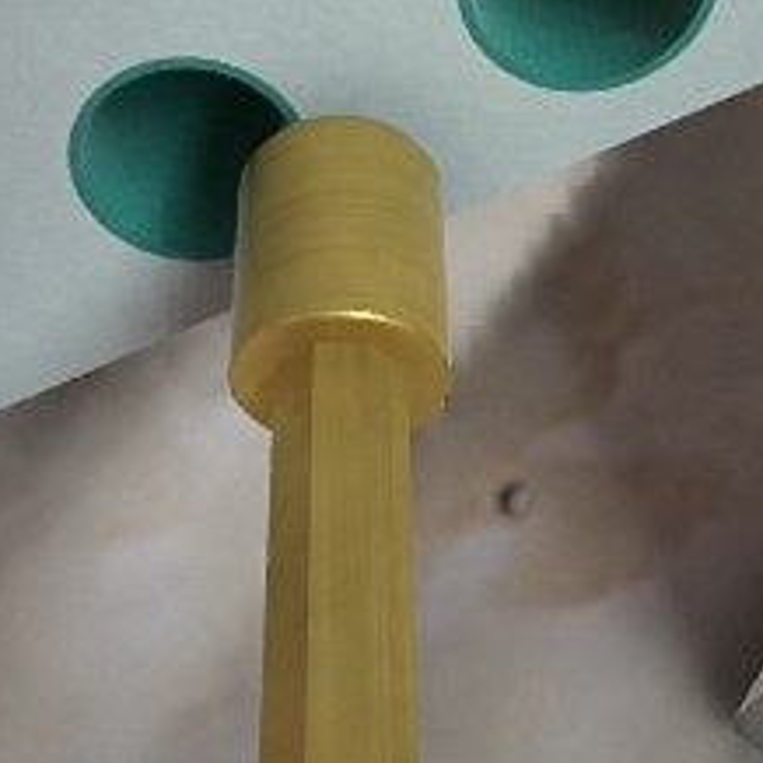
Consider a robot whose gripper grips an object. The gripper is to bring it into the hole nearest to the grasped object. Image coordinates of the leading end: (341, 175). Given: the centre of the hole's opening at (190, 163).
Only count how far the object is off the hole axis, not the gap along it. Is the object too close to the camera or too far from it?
Too close
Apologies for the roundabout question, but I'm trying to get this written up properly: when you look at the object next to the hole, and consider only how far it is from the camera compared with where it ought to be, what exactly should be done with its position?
Move it farther from the camera
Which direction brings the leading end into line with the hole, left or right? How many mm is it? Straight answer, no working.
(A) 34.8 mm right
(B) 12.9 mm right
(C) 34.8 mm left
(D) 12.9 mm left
D
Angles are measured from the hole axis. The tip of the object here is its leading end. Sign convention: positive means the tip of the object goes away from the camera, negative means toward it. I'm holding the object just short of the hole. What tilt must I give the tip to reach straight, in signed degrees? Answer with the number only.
12
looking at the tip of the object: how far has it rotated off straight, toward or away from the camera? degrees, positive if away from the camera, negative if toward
-12°
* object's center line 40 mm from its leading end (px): (338, 596)
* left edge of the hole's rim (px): (79, 154)
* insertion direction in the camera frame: [0.02, -0.56, 0.83]
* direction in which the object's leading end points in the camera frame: [0.01, -0.72, 0.70]
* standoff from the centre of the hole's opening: 2.0 mm
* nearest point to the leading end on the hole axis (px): (188, 176)
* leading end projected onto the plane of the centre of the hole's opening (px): (341, 162)
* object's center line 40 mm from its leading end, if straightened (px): (337, 518)
